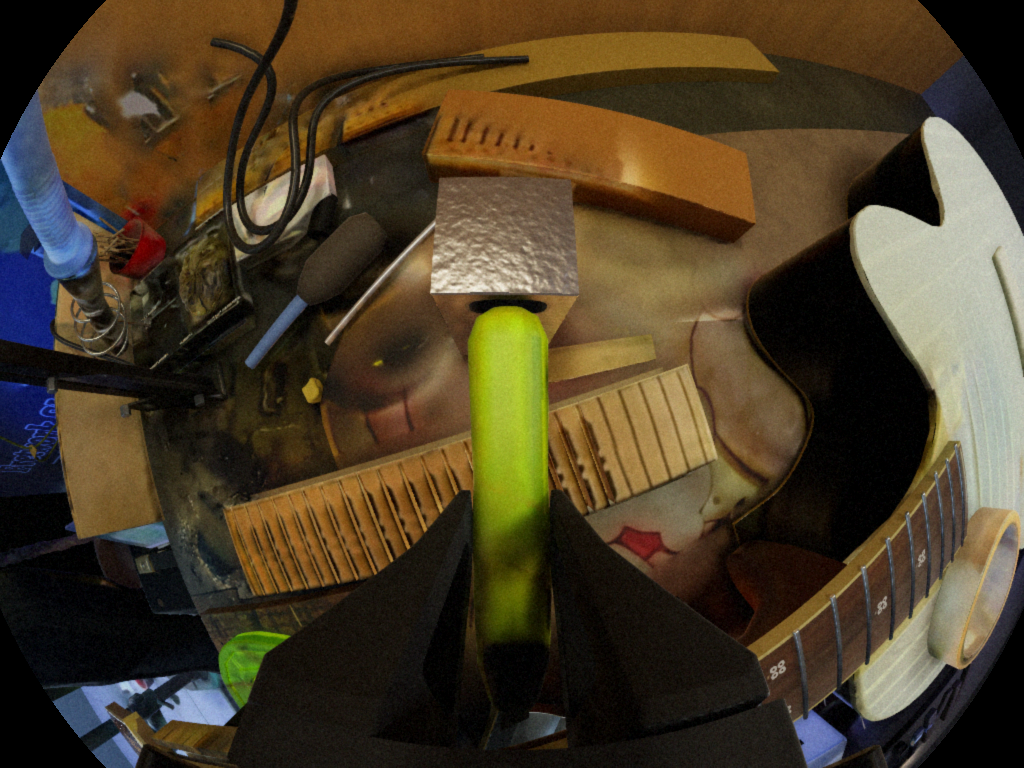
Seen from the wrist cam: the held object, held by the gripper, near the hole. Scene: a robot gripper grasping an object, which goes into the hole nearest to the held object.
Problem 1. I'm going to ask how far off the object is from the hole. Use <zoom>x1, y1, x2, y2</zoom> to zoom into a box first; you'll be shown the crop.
<zoom>350, 200, 700, 550</zoom>
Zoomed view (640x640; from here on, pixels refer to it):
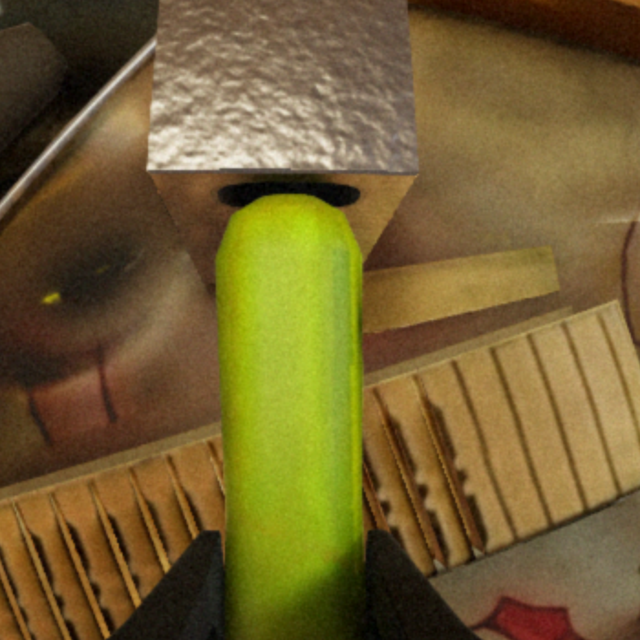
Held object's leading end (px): (287, 201)
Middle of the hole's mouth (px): (288, 196)
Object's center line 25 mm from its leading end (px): (290, 350)
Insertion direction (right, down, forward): [0.00, -0.99, 0.11]
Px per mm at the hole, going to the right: 5.7
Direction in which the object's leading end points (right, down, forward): [-0.02, -0.99, 0.13]
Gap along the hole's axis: 2.4 mm
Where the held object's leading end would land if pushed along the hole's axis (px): (287, 188)

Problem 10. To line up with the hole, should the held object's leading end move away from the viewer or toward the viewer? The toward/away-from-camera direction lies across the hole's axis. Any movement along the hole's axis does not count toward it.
Away

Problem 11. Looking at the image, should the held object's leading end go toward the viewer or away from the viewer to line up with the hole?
Away
